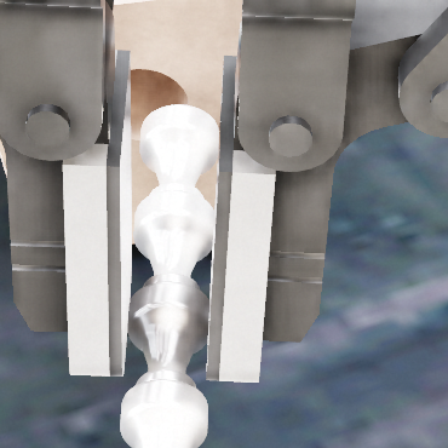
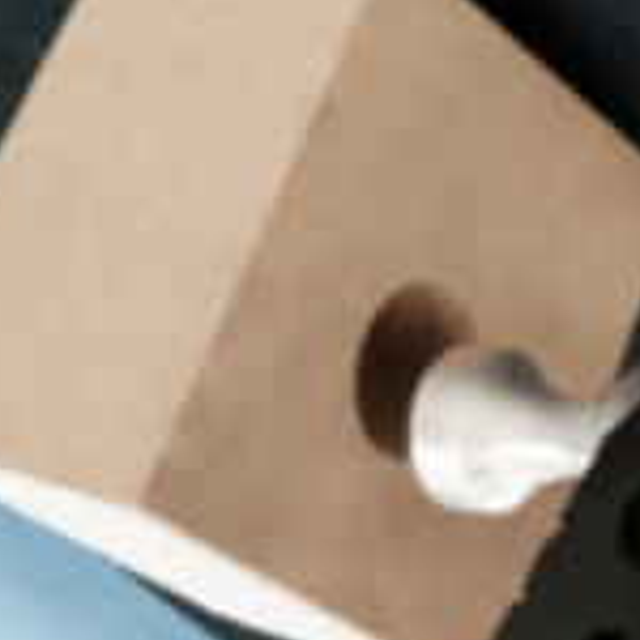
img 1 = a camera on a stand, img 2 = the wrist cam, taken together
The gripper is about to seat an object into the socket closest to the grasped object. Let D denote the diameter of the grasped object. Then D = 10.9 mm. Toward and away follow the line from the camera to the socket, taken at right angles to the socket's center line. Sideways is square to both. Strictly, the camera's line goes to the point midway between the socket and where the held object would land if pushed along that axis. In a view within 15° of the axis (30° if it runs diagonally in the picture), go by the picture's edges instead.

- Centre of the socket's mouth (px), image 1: [142, 105]
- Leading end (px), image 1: [180, 130]
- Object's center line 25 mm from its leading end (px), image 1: [172, 264]
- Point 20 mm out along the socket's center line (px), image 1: [133, 197]
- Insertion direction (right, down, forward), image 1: [0.00, -0.69, 0.72]
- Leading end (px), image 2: [459, 425]
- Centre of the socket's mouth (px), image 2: [418, 370]
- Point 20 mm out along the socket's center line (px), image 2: [618, 412]
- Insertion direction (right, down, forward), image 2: [-0.74, 0.03, 0.67]
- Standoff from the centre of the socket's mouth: 0.013 m
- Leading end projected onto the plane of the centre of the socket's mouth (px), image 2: [334, 396]
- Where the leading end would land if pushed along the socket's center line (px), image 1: [185, 72]
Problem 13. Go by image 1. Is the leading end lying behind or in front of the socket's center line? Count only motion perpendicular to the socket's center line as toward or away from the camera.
In front
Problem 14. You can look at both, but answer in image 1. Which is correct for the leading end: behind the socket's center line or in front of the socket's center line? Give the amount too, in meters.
0.007 m in front
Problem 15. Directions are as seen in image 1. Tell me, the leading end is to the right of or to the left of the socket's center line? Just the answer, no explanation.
Right
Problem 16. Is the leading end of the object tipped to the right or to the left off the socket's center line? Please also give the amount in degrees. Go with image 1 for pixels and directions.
1° left
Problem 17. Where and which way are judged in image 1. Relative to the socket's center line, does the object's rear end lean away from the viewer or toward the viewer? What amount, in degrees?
5° away
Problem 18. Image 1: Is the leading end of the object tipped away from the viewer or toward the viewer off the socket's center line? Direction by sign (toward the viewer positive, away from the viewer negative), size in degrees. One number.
5
